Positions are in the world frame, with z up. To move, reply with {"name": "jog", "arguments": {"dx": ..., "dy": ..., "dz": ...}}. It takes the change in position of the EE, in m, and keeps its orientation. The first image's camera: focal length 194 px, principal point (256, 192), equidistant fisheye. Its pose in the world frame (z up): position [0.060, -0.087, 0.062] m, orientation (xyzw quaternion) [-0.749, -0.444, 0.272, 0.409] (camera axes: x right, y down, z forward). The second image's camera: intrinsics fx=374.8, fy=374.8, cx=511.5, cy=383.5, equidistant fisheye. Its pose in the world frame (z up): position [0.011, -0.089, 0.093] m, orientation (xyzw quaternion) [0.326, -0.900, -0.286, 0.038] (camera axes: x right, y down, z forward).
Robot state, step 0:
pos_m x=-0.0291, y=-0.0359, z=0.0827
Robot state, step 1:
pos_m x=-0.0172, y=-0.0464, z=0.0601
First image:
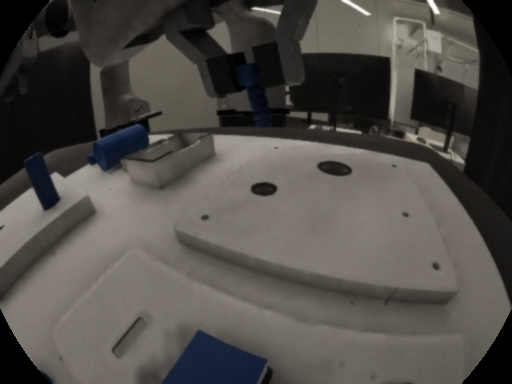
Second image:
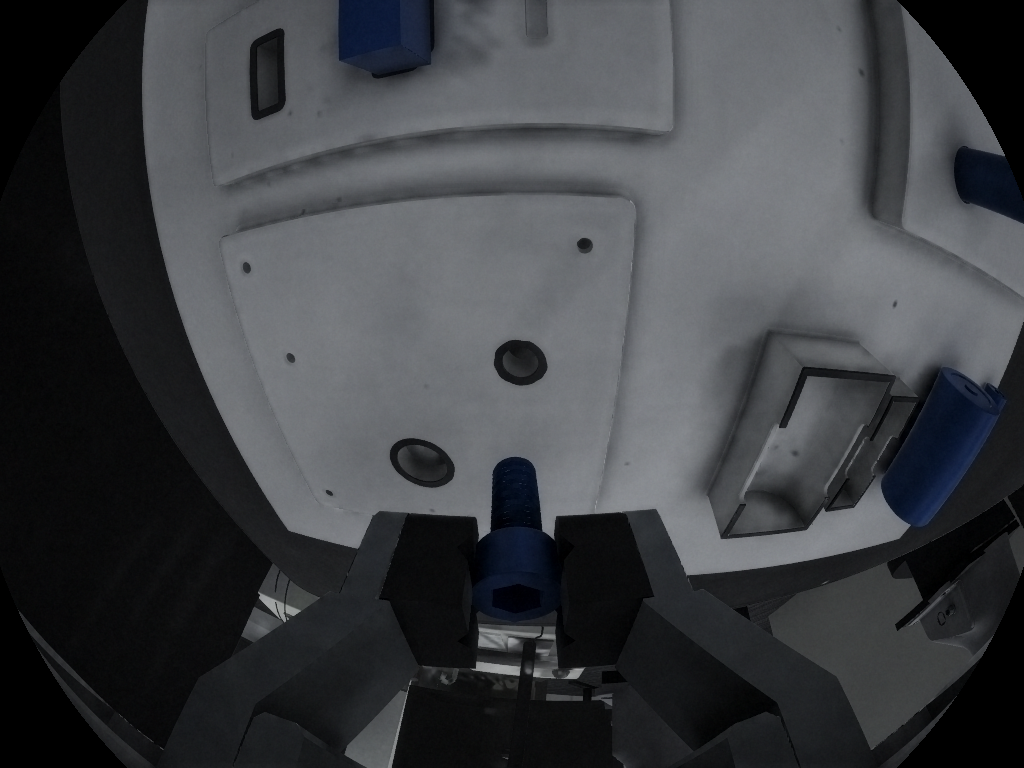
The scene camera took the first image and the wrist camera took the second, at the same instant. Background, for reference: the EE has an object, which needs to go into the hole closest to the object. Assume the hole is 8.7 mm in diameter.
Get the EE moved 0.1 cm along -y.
{"name": "jog", "arguments": {"dx": 0.0000, "dy": -0.0010, "dz": 0.0000}}
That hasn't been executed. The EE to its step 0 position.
{"name": "jog", "arguments": {"dx": -0.0119, "dy": 0.0105, "dz": 0.0226}}
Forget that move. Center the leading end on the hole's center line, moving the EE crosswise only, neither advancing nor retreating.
{"name": "jog", "arguments": {"dx": 0.0059, "dy": -0.0046, "dz": 0.0000}}
